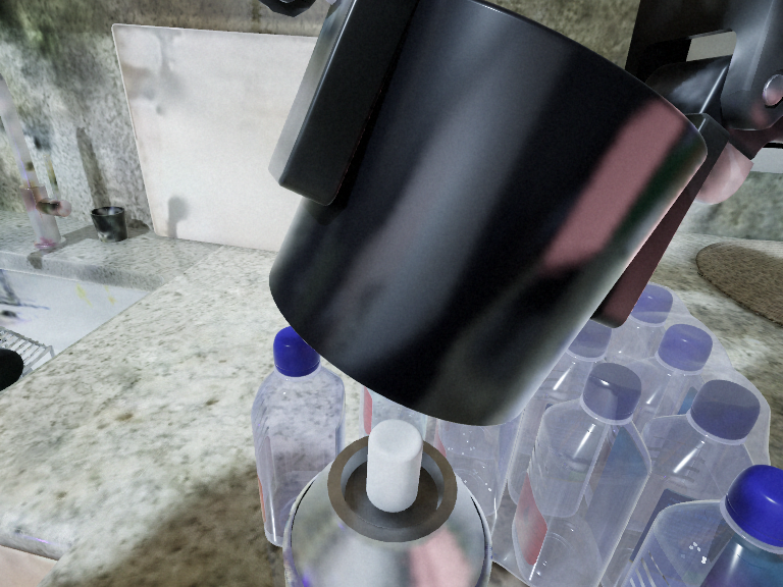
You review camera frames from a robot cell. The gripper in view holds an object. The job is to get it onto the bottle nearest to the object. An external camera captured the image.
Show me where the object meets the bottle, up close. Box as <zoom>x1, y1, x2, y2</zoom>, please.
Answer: <zoom>130, 0, 590, 460</zoom>
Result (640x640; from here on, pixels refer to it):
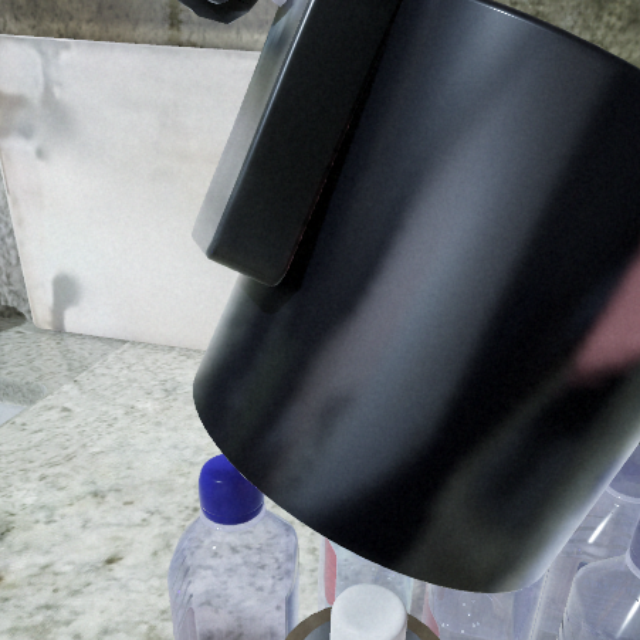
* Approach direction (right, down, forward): [-0.05, 0.88, 0.47]
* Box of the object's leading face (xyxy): [191, 353, 547, 594]
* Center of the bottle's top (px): (369, 607)

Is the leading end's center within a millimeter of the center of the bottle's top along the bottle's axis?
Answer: No
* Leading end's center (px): (377, 452)

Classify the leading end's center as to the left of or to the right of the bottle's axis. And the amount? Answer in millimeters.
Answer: Left, 0.5 mm

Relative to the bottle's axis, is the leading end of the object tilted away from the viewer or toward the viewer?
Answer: Toward

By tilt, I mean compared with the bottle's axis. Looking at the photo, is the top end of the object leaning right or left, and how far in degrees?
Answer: Right, 23°

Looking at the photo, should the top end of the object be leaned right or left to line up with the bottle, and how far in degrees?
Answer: Left, 23°
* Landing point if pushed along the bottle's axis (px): (366, 606)
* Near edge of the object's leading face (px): (381, 567)
